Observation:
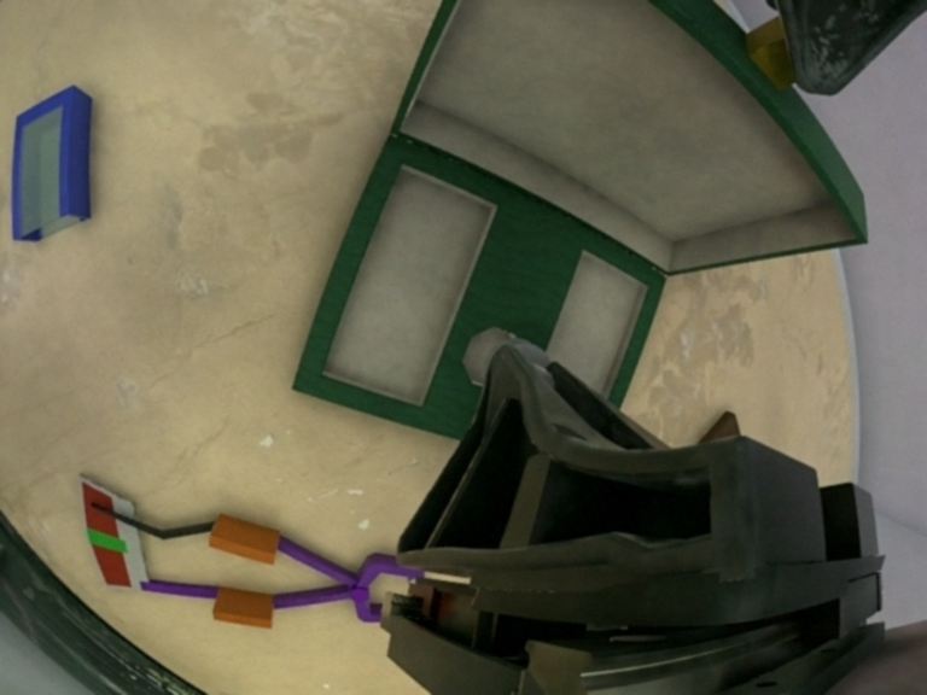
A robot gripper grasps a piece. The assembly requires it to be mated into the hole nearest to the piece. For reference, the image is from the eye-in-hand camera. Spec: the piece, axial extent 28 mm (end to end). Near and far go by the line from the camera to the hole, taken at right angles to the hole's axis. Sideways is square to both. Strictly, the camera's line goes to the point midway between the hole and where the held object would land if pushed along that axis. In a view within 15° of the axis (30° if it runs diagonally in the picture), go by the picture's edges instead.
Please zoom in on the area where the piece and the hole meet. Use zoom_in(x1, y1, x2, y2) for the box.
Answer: zoom_in(410, 270, 570, 430)
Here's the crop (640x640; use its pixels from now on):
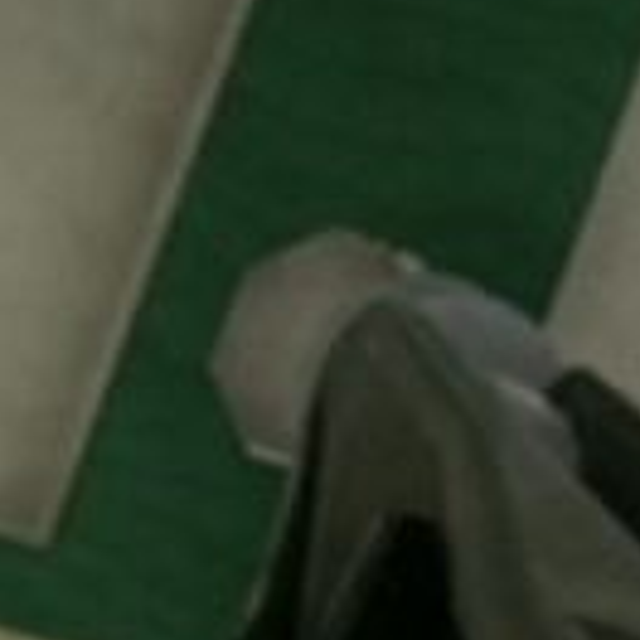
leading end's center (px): (409, 396)
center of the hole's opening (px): (337, 357)
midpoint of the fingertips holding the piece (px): (549, 335)
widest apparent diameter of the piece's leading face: 255 px
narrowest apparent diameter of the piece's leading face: 230 px
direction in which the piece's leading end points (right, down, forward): [-0.20, -0.22, 0.96]
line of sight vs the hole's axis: 23°
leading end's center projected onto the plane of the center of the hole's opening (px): (311, 342)

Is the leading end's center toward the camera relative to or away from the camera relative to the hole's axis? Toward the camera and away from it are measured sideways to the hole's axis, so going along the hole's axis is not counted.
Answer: toward

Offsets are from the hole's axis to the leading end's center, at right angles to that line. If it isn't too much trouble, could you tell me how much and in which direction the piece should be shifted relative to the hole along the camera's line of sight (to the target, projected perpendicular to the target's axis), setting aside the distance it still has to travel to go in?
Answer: 3.9 mm away from the camera

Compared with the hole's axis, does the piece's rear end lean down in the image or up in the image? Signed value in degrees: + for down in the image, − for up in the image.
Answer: 5

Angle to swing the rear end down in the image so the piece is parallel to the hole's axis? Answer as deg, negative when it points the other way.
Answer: -5

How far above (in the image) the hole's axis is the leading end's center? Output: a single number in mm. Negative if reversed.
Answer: 0.0
